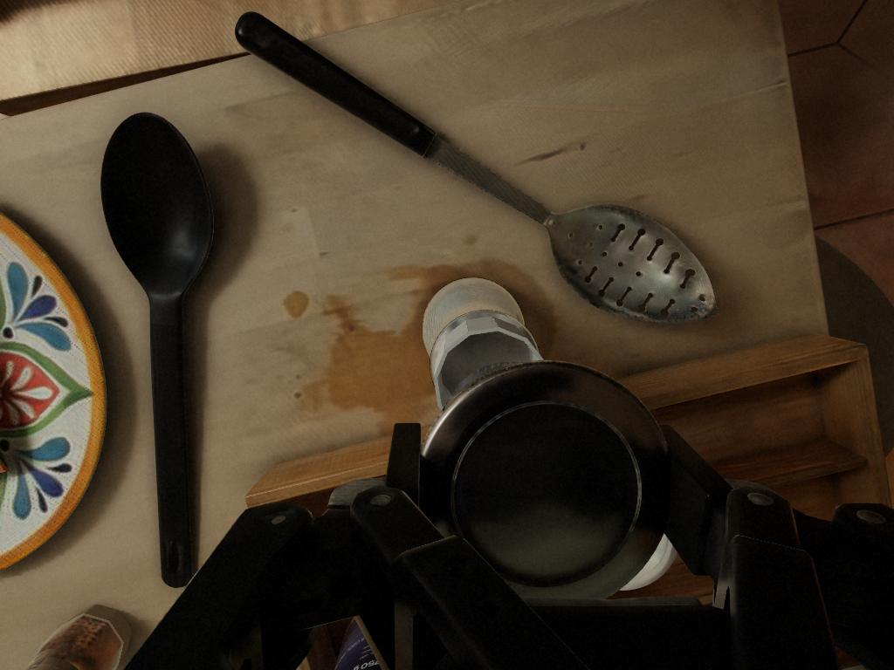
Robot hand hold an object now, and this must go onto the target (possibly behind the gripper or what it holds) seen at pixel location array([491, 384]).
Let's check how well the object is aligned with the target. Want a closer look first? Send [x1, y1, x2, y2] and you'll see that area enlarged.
[400, 270, 690, 560]
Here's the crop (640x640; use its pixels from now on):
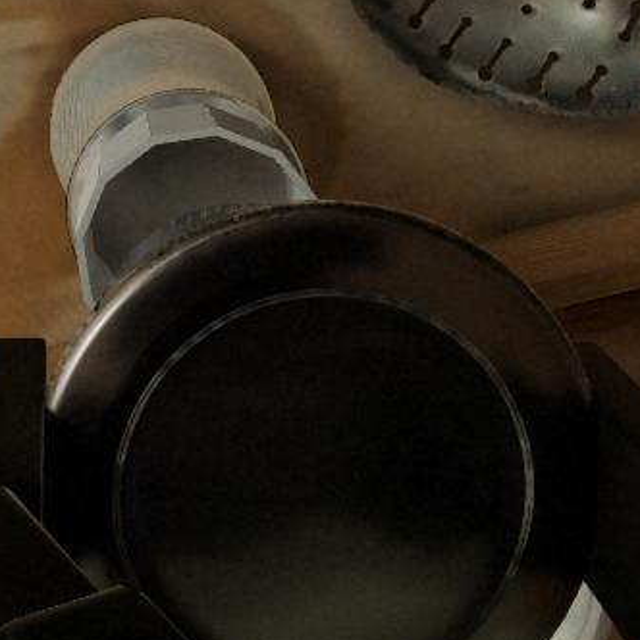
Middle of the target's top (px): (201,252)
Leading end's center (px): (240,352)
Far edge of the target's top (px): (239,369)
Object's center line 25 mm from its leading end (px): (267,398)
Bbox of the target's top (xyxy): [76, 128, 328, 374]
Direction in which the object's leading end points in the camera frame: [-0.04, -0.10, 0.99]
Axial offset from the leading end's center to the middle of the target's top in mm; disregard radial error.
Hard to tell when looking along the axis: roughly 0 to 18 mm. A side view would help.
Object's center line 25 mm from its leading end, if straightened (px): (258,406)
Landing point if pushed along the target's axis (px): (234,332)
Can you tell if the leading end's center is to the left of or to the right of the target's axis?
Right
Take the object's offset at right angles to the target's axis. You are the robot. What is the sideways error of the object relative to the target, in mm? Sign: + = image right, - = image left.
+1.1 mm
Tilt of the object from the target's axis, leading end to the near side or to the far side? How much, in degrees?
1.7° to the far side
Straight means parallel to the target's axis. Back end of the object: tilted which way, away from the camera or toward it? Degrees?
Toward the camera, 1.7°
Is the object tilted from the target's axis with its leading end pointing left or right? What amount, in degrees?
3.4° left
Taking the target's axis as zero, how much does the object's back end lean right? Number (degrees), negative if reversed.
+3.4
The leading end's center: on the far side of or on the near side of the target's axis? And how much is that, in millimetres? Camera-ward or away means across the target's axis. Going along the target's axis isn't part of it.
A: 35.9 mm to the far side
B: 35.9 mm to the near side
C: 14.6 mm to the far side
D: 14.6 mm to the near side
C
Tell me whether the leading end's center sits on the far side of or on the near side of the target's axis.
Far side
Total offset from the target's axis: 14.6 mm
